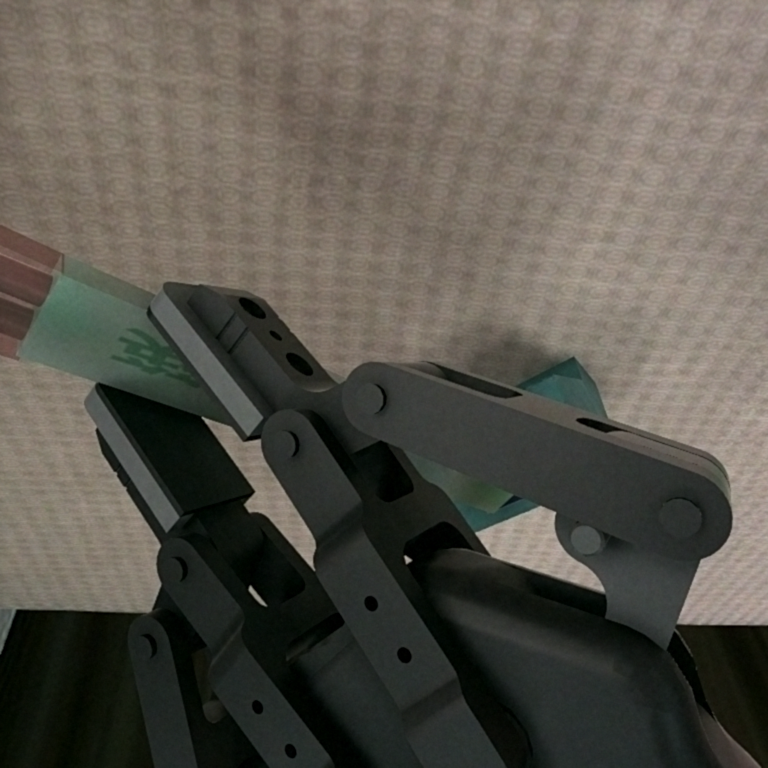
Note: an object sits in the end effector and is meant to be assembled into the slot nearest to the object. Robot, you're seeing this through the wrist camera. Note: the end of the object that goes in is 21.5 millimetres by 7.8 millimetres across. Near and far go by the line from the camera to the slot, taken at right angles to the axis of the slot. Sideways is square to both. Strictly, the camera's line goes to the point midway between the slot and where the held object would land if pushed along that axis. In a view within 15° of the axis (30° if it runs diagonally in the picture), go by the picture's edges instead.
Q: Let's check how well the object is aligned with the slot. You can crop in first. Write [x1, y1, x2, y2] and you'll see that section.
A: [450, 420, 560, 530]
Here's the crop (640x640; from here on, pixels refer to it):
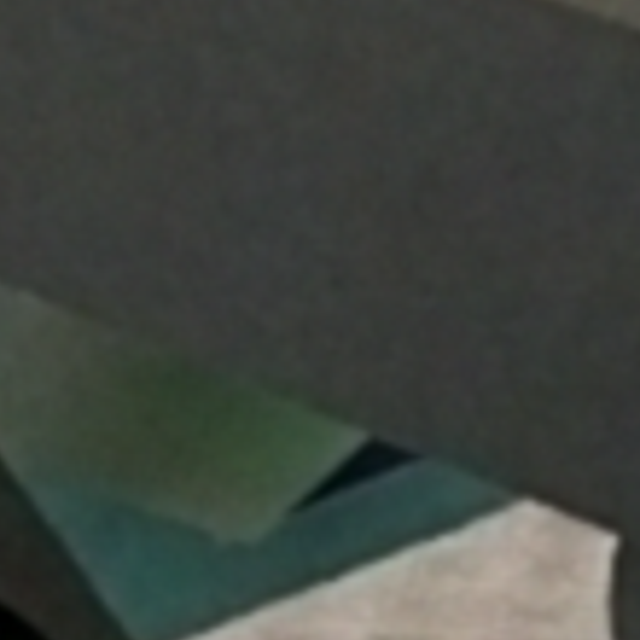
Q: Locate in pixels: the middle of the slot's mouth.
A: [359, 407]
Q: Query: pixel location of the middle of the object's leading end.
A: [347, 380]
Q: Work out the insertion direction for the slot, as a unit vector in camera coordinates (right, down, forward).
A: [0.49, 0.04, 0.87]
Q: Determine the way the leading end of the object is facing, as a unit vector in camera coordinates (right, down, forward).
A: [0.71, 0.32, 0.63]
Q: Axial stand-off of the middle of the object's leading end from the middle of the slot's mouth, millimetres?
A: 3 mm
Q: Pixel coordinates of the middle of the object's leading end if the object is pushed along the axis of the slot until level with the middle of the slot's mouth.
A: [362, 376]
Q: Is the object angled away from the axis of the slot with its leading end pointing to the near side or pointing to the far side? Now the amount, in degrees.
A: Near side, 11°
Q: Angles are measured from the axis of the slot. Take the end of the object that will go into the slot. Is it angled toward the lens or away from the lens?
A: Toward the lens
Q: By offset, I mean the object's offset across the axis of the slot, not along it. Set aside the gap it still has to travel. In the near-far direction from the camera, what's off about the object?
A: It's too near the camera.
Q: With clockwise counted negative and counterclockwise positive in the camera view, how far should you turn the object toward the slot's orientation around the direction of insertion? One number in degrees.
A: -18°
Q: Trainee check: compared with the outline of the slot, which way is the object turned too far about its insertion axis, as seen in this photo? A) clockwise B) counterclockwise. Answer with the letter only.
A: B
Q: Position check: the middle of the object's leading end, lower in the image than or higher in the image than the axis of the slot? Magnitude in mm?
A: Higher, 2 mm
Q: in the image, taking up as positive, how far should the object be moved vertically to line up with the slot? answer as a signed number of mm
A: -2 mm
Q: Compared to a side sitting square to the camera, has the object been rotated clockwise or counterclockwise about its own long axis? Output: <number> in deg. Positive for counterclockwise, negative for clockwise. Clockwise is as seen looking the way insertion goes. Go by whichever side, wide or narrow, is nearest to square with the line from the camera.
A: -32
